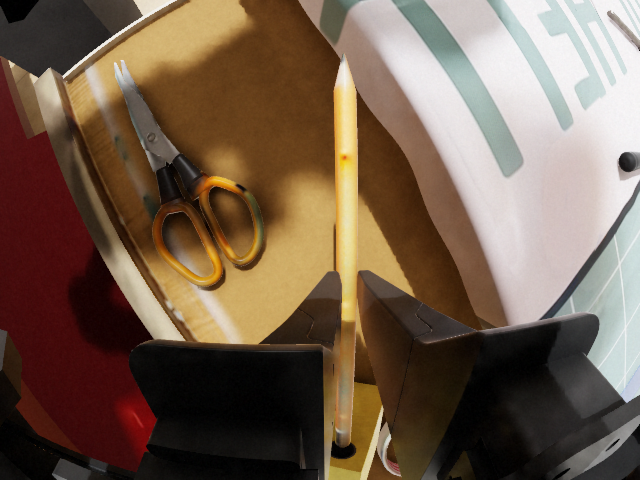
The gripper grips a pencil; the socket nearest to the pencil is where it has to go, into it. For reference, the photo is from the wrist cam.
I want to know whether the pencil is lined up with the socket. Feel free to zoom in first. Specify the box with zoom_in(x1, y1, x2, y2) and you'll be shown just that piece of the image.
zoom_in(300, 380, 400, 480)
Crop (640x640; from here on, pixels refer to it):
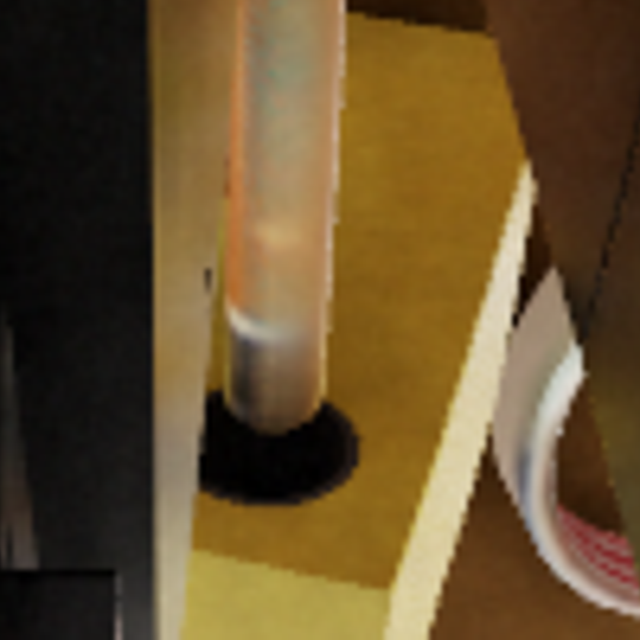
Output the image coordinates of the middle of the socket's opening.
(263, 443)
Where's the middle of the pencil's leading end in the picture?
(273, 407)
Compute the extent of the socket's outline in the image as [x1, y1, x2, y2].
[179, 391, 347, 499]
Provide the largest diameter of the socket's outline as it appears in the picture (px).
168
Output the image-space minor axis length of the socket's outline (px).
107
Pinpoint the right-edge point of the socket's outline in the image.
(349, 450)
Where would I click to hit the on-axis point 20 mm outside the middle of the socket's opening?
(286, 249)
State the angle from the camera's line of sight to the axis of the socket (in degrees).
47
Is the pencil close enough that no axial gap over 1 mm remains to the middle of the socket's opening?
Yes
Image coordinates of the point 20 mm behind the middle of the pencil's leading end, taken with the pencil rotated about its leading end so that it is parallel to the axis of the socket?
(296, 212)
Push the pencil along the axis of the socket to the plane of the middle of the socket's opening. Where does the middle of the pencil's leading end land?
(272, 415)
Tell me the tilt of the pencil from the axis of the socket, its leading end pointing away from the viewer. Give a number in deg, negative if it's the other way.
9
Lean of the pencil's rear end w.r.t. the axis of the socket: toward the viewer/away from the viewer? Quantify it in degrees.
9 degrees toward
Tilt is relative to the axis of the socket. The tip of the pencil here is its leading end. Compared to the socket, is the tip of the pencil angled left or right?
Right.
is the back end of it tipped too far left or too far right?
left
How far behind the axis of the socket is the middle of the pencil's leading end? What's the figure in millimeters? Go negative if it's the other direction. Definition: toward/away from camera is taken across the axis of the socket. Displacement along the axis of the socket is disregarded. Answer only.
3.5
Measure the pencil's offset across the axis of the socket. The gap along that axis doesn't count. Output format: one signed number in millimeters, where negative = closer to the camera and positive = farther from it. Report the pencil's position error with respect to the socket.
3.5
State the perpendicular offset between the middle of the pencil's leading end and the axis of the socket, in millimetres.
3.5
